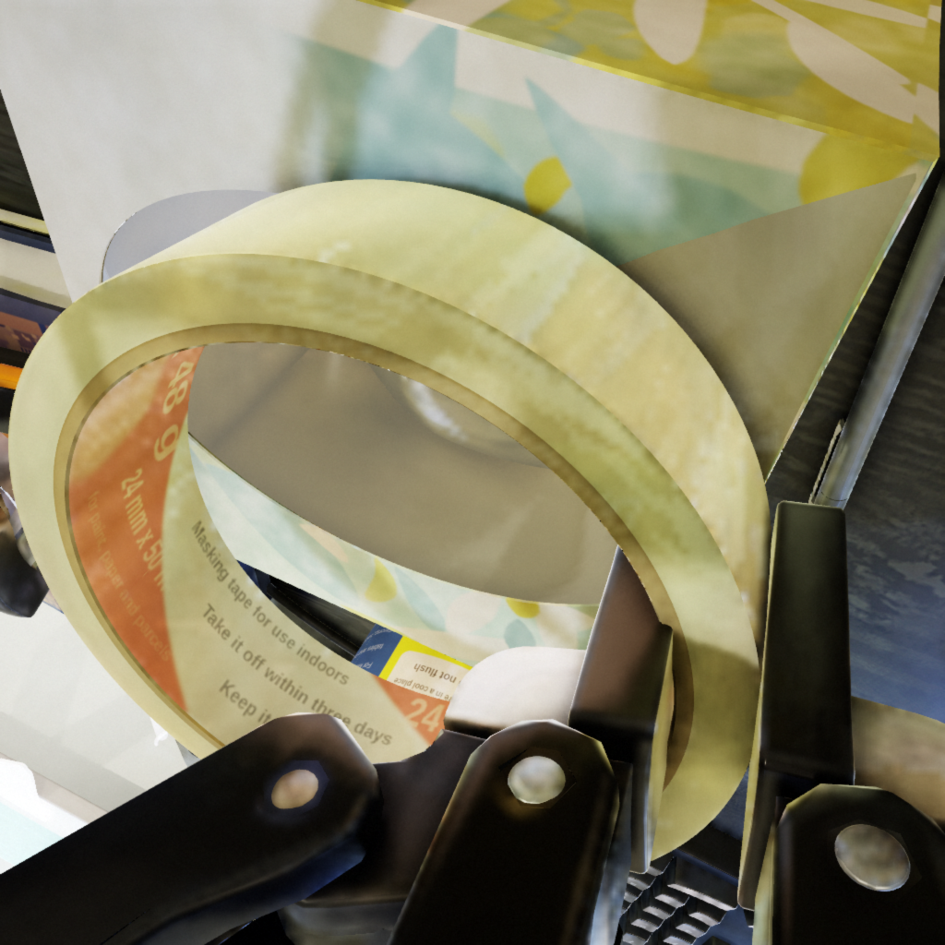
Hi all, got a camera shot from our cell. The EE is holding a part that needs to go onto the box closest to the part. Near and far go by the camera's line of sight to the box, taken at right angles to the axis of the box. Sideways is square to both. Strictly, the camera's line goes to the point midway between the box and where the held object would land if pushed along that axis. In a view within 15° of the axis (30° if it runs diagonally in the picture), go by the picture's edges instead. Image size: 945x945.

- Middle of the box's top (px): (363, 416)
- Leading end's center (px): (422, 517)
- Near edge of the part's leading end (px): (629, 271)
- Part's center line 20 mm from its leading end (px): (359, 613)
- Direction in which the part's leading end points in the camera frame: [0.34, -0.55, 0.77]
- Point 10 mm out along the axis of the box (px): (328, 458)
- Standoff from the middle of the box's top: 10 mm
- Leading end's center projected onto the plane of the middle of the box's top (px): (452, 471)
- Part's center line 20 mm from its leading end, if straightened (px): (351, 626)
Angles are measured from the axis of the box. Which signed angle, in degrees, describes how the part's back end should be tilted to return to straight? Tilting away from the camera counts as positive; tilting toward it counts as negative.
+10°
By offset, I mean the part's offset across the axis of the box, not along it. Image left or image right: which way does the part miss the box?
Image right
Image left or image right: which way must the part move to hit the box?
Image left
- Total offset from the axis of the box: 16 mm
